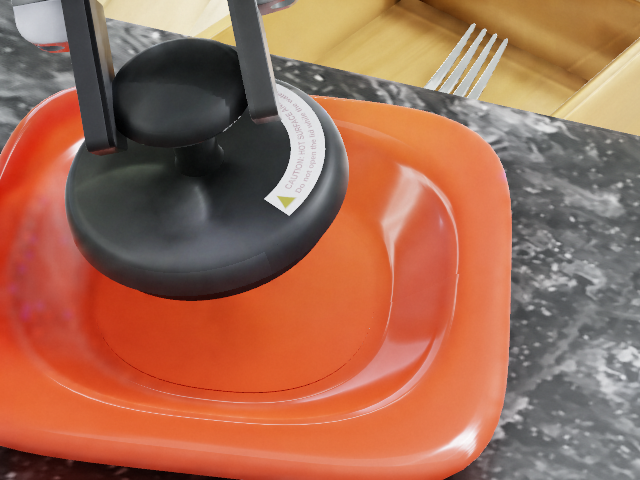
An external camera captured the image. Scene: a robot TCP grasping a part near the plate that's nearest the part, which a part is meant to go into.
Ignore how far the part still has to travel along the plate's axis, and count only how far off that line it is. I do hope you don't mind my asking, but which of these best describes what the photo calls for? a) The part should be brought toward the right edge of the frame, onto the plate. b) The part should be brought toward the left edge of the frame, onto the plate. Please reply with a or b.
a
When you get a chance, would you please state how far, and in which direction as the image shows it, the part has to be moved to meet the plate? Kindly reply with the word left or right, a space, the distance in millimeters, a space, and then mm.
right 7 mm
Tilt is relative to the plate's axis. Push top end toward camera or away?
away
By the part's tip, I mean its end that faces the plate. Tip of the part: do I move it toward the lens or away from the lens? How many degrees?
Toward the lens, 5°
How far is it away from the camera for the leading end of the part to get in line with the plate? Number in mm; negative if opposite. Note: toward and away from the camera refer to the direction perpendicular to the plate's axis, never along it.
1
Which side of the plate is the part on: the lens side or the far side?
the lens side
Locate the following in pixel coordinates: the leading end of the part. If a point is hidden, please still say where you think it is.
[212, 204]
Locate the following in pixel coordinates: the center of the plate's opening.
[237, 249]
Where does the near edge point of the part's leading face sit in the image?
[213, 299]
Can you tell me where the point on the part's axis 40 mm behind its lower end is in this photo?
[180, 94]
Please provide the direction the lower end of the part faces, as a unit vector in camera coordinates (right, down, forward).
[0.15, 0.66, 0.74]
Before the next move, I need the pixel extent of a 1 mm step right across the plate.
3.6
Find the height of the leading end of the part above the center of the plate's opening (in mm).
18 mm
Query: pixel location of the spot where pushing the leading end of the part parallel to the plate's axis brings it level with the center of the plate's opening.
[212, 252]
